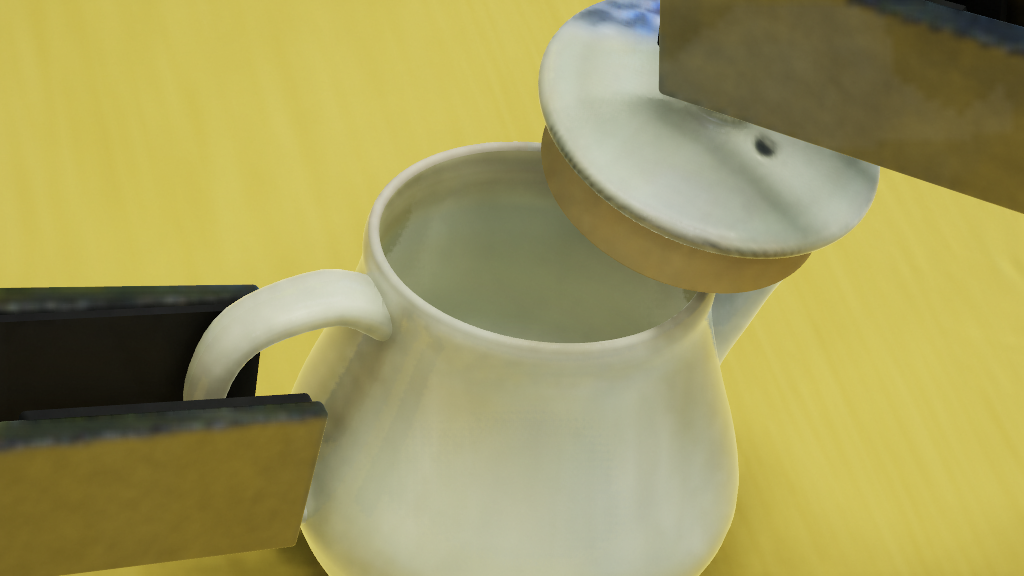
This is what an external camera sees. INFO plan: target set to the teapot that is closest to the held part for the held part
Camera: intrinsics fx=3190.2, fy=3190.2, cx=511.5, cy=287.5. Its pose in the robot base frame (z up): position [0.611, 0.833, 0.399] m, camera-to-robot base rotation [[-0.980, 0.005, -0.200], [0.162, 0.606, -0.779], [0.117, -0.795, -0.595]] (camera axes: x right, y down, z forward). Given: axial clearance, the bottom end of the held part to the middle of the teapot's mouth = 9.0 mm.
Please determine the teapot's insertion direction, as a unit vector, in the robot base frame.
[0.00, 0.00, -1.00]
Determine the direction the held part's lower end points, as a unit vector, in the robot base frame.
[0.15, -0.19, -0.97]
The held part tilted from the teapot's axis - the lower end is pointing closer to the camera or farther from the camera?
Farther
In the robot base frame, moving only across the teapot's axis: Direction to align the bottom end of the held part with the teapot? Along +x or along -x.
+x
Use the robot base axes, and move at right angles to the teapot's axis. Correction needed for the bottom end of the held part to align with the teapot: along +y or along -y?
+y
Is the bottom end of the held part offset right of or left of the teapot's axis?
Right
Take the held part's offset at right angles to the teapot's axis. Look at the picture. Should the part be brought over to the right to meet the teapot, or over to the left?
left
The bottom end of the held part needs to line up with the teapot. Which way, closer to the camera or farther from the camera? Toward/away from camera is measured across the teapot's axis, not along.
Closer
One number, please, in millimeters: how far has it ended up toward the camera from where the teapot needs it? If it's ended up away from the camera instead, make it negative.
-11 mm
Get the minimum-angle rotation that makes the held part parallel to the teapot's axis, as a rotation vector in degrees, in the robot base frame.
[11, 9, 0]
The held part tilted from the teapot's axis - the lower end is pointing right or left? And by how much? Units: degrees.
11° left
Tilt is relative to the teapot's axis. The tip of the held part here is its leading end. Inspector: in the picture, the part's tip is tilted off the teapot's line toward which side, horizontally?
Left
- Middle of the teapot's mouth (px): (543, 239)
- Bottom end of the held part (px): (680, 184)
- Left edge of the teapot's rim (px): (380, 212)
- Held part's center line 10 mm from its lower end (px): (699, 145)
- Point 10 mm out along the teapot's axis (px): (550, 193)
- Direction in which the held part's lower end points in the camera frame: [-0.29, 0.66, 0.69]
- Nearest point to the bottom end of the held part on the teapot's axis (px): (549, 198)
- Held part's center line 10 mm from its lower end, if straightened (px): (689, 137)
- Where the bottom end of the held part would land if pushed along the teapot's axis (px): (673, 225)
